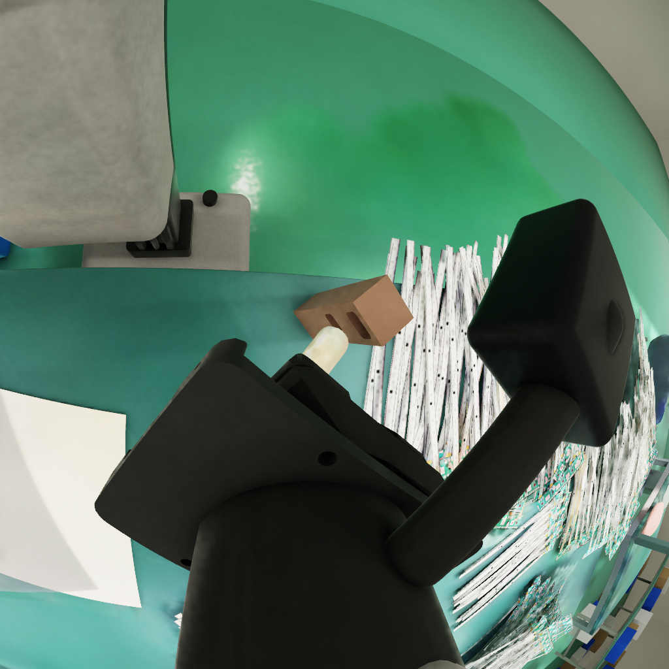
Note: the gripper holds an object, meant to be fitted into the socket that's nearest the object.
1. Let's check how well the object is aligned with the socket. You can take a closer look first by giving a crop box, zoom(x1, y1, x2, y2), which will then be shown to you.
zoom(290, 280, 390, 380)
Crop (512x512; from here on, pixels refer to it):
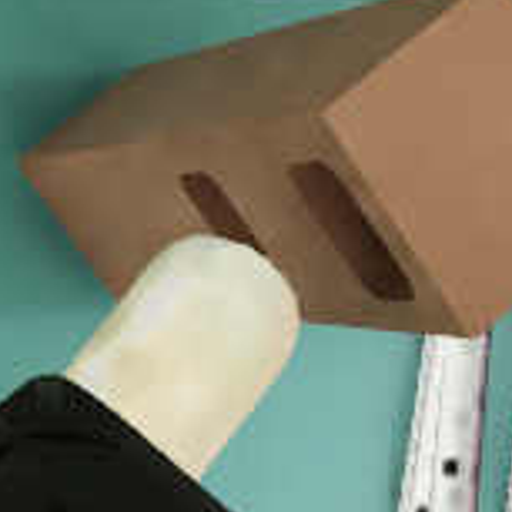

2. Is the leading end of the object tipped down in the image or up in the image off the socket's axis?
Up

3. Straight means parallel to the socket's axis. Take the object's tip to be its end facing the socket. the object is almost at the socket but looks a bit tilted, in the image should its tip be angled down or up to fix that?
its tip should be angled down.

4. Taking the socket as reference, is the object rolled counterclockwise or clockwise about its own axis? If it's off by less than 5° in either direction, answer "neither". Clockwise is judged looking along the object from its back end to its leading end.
Clockwise

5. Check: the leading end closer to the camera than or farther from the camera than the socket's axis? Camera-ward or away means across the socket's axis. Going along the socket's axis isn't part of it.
Closer

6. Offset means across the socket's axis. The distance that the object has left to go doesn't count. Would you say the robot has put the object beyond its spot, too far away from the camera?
No

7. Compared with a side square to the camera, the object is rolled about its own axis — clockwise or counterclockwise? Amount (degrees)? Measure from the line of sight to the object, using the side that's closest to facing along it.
35° clockwise

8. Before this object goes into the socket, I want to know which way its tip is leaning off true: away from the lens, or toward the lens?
Toward the lens
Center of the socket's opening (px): (350, 232)
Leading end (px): (259, 262)
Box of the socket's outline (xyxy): [279, 159, 423, 302]
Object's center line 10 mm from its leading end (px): (201, 336)
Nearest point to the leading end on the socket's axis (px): (274, 297)
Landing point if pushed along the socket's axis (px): (337, 197)
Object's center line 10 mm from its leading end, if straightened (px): (188, 322)
